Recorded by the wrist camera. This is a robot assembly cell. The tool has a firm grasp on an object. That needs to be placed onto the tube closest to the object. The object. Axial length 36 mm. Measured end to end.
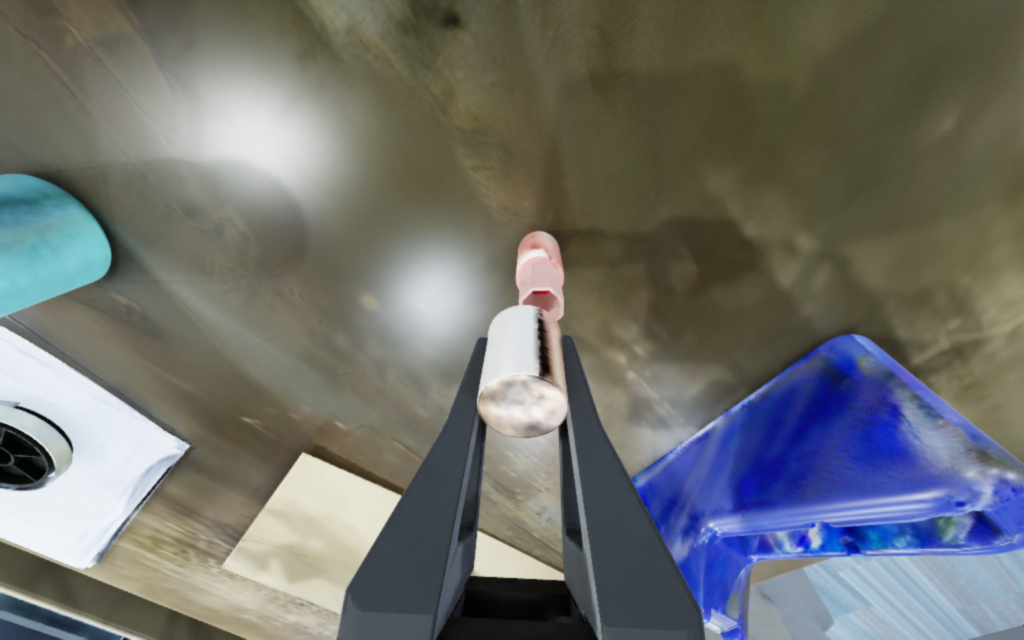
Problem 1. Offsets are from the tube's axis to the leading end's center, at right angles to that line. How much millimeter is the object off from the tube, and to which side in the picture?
7 mm to the left
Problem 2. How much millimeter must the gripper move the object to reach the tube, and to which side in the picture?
7 mm to the right
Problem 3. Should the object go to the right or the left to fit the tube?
It should go to the right.
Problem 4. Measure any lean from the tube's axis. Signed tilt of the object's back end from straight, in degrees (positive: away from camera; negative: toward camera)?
+4°
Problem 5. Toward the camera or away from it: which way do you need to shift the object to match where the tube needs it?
Away
